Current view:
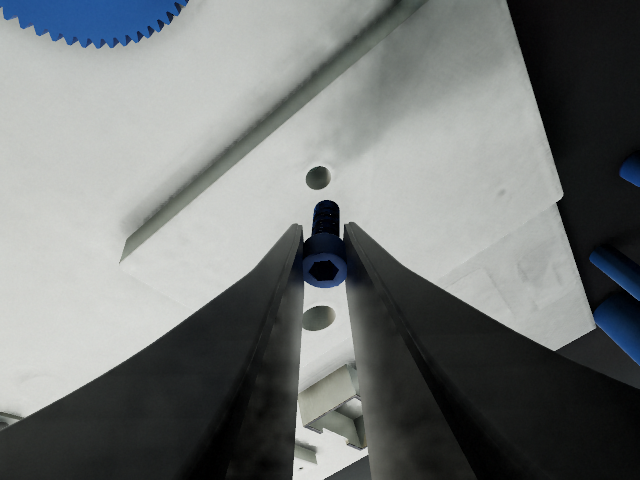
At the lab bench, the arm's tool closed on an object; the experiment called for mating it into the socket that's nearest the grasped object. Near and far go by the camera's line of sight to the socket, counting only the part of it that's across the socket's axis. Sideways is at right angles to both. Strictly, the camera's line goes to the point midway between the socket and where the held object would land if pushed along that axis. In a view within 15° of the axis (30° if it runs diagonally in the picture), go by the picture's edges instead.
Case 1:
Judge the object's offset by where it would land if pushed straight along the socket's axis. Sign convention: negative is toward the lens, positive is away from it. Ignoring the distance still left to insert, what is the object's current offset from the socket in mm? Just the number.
1.8

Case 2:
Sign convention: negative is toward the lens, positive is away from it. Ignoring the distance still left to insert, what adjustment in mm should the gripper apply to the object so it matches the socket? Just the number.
-1.8

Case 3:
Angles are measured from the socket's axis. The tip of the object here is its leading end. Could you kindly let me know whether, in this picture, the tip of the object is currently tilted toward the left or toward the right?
The tip is tilted toward the right.

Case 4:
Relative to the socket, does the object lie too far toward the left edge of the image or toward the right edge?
It lies too far toward the left edge.

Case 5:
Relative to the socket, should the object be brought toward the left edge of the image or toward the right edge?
It should be brought toward the right edge.

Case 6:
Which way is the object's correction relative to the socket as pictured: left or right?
Right

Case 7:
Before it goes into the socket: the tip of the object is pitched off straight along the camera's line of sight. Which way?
Away from the lens

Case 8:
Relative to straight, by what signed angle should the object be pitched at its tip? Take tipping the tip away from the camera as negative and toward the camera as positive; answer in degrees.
+6°

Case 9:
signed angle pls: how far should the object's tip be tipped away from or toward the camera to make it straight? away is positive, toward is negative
-6°
